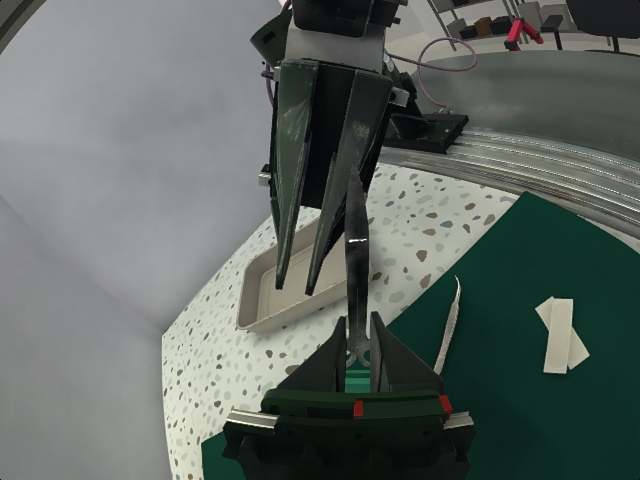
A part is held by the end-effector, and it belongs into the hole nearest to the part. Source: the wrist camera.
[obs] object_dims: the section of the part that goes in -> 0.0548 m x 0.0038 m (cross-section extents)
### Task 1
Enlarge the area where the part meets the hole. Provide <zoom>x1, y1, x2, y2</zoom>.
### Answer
<zoom>240, 130, 540, 430</zoom>
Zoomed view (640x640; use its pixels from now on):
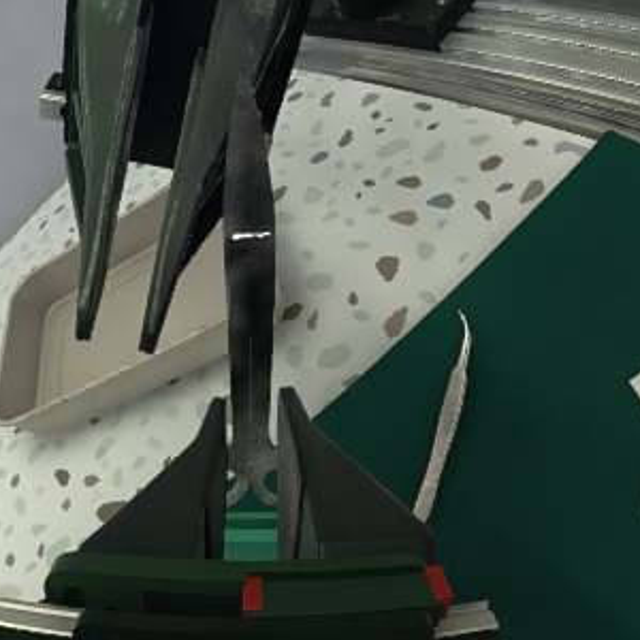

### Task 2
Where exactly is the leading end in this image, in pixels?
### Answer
(249, 507)

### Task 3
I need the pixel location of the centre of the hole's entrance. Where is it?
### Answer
(284, 523)

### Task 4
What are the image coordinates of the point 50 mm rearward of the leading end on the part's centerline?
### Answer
(250, 397)

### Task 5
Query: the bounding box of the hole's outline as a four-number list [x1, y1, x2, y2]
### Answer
[201, 514, 366, 529]

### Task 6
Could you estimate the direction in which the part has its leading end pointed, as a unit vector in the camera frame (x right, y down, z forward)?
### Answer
[0.08, 0.90, 0.42]

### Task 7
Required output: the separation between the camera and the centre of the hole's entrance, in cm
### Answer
20.6 cm

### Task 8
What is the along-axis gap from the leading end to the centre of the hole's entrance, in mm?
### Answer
5.3 mm

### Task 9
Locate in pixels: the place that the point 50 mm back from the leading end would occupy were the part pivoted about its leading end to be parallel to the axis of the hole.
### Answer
(252, 405)

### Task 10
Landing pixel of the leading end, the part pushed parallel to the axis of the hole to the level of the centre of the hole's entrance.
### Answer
(249, 516)

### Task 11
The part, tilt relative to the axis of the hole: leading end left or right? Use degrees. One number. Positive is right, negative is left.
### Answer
1

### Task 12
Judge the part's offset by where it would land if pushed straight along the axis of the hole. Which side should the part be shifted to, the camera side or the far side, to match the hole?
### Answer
The camera side, 2.3 mm.

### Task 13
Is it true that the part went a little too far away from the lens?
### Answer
Yes

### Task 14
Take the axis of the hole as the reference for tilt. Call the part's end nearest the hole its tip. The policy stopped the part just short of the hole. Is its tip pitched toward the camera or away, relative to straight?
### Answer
Its tip is pitched toward the camera.

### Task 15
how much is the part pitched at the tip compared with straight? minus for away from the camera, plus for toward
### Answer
+4°
